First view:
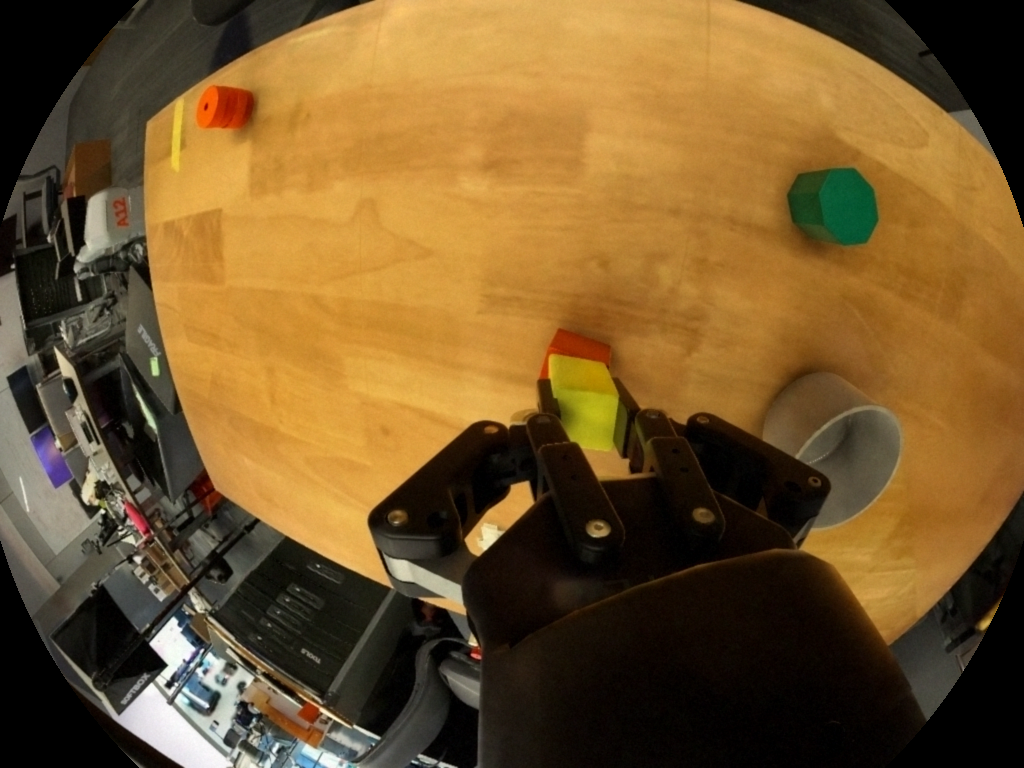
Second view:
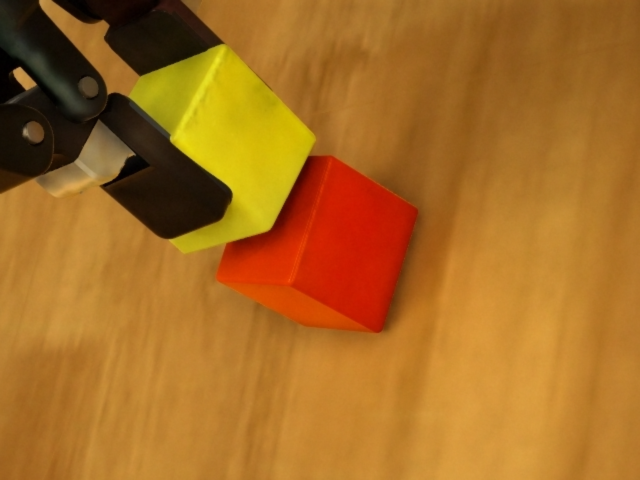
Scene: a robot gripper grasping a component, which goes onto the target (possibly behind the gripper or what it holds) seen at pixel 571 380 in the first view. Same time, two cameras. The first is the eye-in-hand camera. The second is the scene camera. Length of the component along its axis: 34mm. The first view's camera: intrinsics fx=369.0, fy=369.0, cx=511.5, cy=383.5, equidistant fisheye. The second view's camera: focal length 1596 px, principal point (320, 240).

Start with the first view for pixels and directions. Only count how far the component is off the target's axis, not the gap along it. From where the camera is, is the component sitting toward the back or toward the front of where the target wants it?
front
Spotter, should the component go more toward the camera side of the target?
No
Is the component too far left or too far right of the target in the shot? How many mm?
Right, 3 mm
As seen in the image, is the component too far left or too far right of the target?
Too far right
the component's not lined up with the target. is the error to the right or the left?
to the right
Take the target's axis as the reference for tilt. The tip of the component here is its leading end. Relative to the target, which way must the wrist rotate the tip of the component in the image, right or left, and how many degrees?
Right, 14 degrees
